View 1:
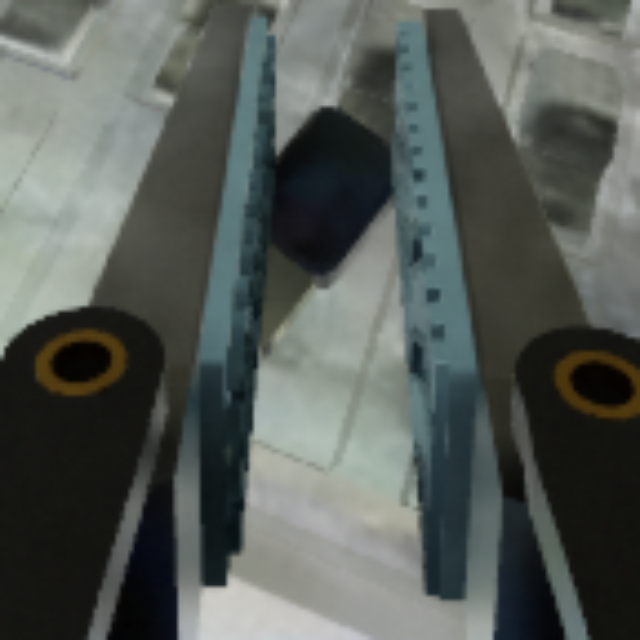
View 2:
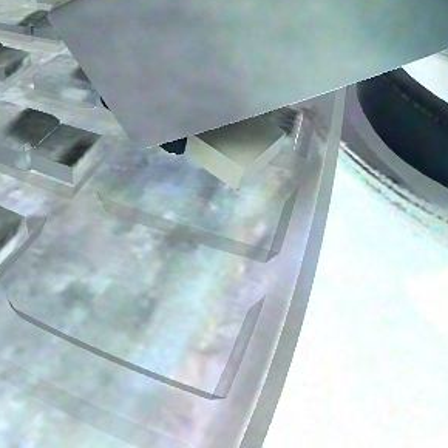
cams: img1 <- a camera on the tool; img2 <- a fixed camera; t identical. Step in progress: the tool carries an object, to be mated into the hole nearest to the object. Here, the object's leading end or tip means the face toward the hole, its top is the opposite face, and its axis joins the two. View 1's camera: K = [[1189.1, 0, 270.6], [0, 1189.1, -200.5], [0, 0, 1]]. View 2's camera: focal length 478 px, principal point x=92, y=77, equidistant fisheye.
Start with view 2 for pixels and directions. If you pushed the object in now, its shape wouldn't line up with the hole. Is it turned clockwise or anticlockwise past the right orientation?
It's turned clockwise past it.
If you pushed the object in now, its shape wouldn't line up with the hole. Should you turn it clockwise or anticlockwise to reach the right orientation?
Turn it anticlockwise.
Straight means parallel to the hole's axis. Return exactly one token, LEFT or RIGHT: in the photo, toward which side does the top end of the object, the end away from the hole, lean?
RIGHT
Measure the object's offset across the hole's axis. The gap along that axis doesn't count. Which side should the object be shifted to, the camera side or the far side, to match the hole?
The far side, 1.9 mm.
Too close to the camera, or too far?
Too close.
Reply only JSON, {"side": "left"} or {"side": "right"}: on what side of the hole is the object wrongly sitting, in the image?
{"side": "left"}
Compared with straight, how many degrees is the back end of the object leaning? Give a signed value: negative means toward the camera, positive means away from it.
-4°
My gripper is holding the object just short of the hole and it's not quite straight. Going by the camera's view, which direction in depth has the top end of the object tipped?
Toward the camera
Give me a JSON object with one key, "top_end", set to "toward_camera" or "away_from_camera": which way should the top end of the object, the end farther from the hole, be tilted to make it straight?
{"top_end": "away_from_camera"}
